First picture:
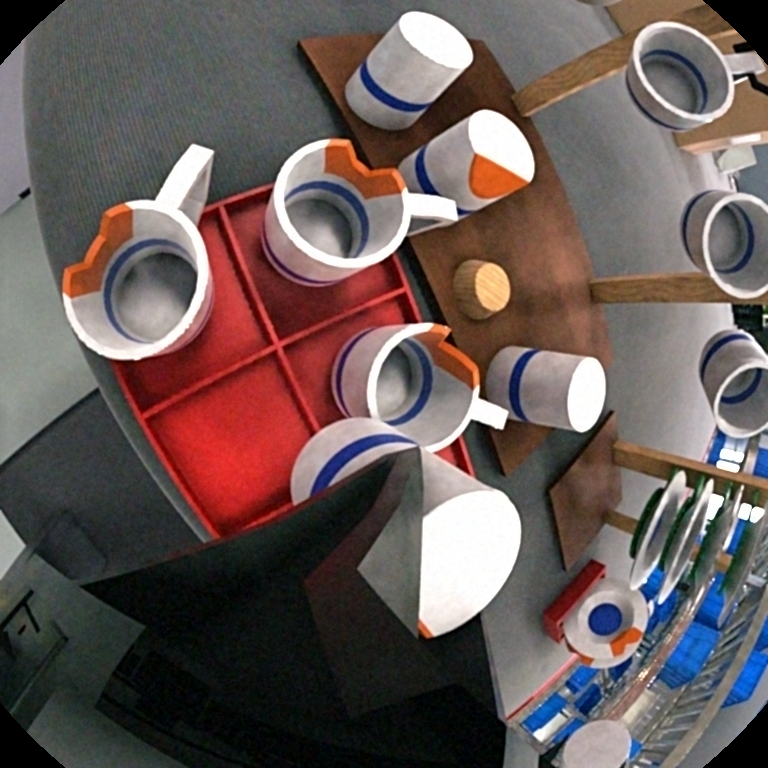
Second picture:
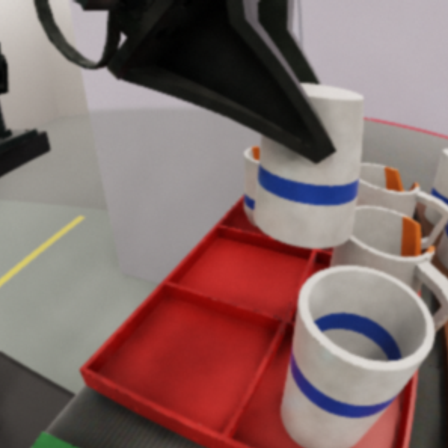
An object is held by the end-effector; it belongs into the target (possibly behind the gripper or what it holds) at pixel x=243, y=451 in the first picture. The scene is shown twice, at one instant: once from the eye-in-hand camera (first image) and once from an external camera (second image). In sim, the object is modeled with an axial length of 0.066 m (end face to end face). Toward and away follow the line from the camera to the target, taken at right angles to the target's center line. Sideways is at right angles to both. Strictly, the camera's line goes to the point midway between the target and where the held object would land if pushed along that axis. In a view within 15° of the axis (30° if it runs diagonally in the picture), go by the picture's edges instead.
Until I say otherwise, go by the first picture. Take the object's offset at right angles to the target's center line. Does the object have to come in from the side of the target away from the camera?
Yes
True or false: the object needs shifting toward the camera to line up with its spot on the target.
True
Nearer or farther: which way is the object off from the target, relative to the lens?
Farther
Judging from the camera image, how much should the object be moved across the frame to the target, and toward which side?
37.1 mm toward the left
